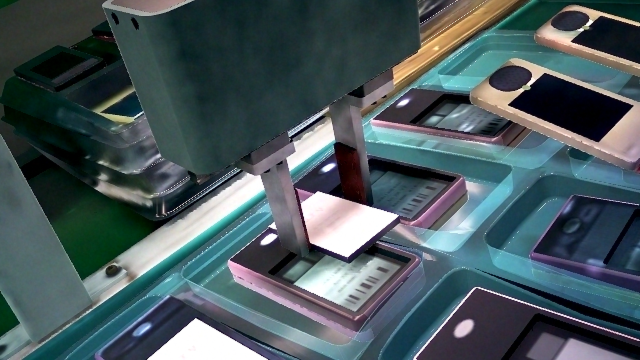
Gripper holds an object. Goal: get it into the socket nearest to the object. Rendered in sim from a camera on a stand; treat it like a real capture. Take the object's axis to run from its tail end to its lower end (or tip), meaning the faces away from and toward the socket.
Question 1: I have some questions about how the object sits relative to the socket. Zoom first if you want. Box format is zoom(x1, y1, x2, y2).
zoom(220, 140, 440, 360)
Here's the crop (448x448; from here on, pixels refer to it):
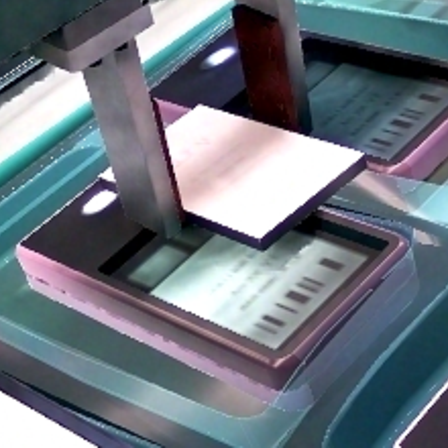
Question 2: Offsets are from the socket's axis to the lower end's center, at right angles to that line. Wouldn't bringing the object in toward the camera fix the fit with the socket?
Yes
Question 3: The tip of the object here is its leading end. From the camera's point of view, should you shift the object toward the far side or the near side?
The near side
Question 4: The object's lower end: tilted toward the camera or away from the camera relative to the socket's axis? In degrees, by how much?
Toward, 2 degrees
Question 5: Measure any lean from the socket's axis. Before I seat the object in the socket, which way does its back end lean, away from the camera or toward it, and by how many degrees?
Away from the camera, by 2 degrees.
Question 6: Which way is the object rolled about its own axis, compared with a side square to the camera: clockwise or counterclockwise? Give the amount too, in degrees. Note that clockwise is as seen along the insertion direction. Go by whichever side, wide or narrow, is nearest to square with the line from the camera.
Counterclockwise, 35 degrees
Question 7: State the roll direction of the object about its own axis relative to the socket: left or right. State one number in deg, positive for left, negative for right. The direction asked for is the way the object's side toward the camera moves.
1
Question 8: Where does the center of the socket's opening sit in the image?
(238, 256)
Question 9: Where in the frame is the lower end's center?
(230, 178)
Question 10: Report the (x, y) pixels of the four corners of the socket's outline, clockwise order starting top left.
(94, 270), (203, 177), (393, 241), (280, 354)
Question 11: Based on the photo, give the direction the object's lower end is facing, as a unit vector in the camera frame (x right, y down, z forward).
[0.26, 0.85, 0.45]
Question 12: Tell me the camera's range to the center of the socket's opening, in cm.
36.0 cm
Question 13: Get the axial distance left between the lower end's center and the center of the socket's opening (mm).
2.2 mm
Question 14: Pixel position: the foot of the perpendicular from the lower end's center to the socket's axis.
(235, 250)
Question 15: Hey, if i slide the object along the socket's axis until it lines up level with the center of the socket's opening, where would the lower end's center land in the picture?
(233, 184)
